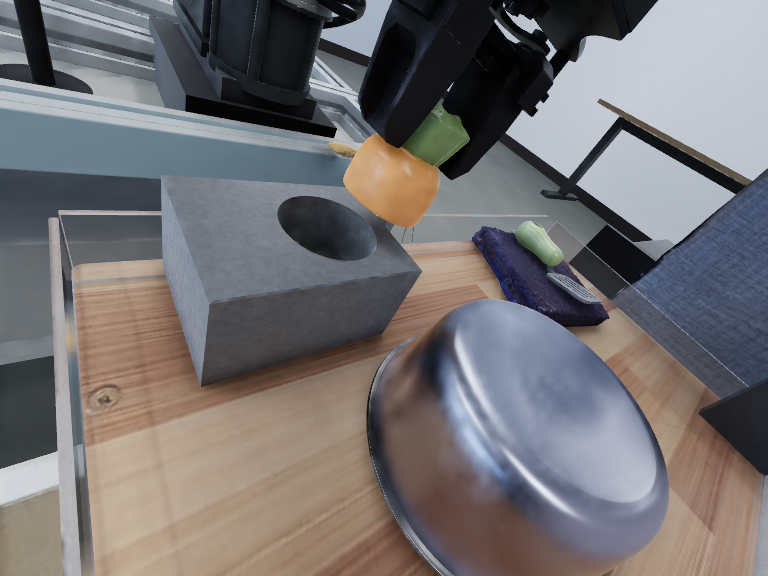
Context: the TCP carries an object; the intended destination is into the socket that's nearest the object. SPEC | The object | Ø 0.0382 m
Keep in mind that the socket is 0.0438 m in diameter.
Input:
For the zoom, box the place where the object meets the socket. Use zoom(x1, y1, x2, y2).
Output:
zoom(230, 10, 530, 310)
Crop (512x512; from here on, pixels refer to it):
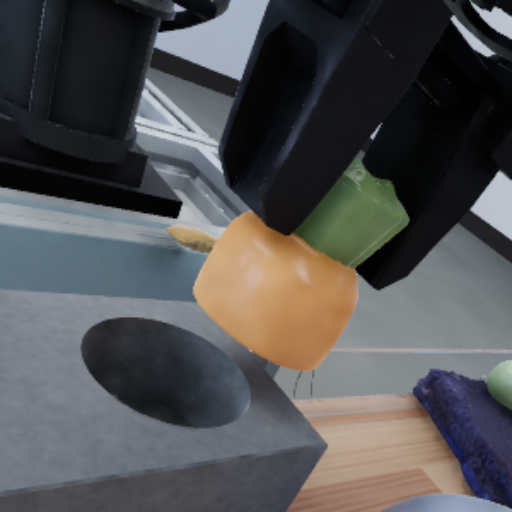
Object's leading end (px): (256, 327)
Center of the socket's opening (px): (169, 368)
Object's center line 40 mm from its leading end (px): (349, 180)
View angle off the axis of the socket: 58°
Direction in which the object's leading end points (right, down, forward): [-0.53, 0.70, 0.48]
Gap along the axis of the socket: 1.35 cm
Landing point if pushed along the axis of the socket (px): (237, 369)
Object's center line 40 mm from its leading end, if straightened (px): (327, 170)
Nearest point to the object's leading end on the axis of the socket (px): (186, 322)
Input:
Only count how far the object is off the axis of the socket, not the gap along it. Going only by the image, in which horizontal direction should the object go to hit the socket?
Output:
Leftward
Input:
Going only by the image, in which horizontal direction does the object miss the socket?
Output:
Rightward
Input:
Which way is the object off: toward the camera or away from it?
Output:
Away from the camera, 13.0 mm.
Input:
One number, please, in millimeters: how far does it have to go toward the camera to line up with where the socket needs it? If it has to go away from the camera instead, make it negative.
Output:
+13.0 mm
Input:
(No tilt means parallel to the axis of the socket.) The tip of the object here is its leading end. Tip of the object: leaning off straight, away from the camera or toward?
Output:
Toward
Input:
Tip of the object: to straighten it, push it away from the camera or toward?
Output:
Away
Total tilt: 11°
